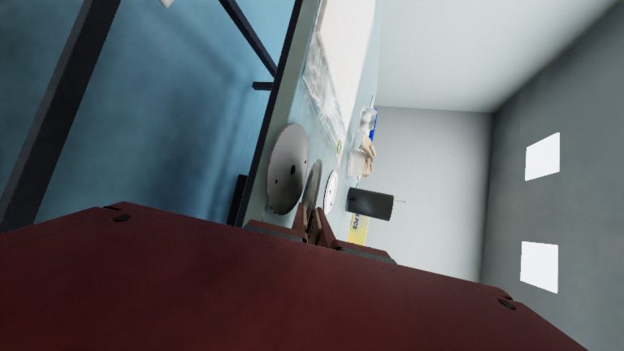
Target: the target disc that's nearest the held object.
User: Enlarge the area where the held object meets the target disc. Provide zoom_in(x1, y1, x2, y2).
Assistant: zoom_in(60, 30, 380, 350)
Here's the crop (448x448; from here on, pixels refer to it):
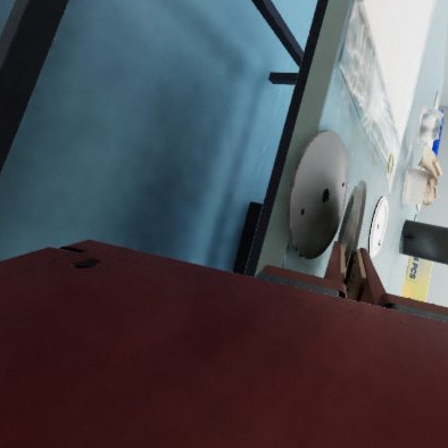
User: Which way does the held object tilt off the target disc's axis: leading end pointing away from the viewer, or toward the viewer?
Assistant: Toward
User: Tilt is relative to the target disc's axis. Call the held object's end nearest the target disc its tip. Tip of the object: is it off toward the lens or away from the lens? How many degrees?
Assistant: Toward the lens, 23°
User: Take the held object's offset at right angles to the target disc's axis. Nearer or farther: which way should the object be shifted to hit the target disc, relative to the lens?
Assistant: Farther
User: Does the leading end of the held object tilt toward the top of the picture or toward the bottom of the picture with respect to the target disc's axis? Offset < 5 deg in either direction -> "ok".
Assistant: ok
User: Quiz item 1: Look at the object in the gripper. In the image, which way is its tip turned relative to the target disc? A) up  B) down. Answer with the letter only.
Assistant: A
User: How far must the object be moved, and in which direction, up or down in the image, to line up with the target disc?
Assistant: 31.7 mm up
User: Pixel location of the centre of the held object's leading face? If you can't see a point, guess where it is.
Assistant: (340, 244)
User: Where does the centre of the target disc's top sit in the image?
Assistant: (326, 196)
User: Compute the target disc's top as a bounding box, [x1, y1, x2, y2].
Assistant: [291, 130, 349, 259]
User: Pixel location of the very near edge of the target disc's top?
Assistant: (294, 183)
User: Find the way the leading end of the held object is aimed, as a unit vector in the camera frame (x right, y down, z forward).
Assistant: [-0.96, -0.25, -0.09]
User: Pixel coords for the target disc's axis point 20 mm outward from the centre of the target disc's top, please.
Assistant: (351, 200)
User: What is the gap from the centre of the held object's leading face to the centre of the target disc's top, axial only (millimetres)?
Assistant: 19.7 mm
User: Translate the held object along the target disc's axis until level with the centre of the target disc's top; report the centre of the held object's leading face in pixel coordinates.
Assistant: (314, 238)
